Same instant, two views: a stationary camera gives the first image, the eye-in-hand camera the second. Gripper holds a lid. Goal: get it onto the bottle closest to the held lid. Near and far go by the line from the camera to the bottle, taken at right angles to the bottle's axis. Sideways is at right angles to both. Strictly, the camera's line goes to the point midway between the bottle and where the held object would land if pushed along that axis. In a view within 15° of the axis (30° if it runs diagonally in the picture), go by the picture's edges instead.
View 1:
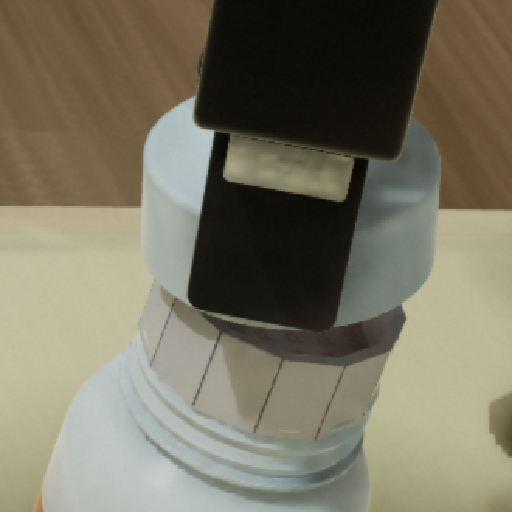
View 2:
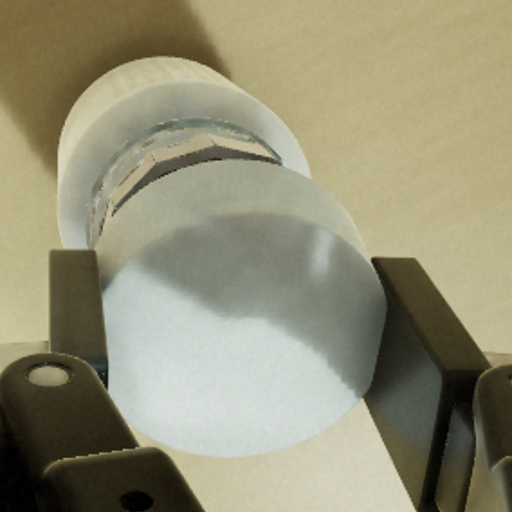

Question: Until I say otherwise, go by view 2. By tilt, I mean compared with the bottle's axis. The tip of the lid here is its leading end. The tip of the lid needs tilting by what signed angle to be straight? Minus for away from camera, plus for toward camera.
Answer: -13.3°
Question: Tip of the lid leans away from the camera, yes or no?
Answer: No
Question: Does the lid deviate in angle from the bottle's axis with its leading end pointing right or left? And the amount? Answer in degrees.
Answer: right, 8.0°
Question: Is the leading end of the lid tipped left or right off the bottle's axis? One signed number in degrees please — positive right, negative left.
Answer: +8.0
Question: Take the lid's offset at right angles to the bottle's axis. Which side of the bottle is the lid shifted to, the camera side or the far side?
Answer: The far side, 2.0 mm.
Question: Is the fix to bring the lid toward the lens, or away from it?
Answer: Toward the lens, 2.0 mm.
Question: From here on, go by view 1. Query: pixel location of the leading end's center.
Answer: (287, 247)
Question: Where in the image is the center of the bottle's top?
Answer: (286, 284)
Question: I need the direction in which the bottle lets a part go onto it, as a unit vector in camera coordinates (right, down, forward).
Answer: [-0.28, 0.78, 0.56]
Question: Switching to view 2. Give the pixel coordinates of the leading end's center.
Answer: (225, 283)
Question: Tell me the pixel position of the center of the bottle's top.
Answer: (216, 260)
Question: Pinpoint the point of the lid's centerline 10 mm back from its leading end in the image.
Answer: (233, 318)
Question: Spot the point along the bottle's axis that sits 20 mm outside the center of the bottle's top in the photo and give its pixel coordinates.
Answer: (235, 296)
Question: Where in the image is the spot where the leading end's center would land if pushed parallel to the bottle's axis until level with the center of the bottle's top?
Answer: (219, 272)
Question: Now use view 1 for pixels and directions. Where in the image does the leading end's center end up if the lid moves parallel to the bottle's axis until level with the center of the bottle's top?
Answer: (273, 283)
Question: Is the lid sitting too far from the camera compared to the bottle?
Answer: No
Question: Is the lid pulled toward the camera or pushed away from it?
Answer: pulled
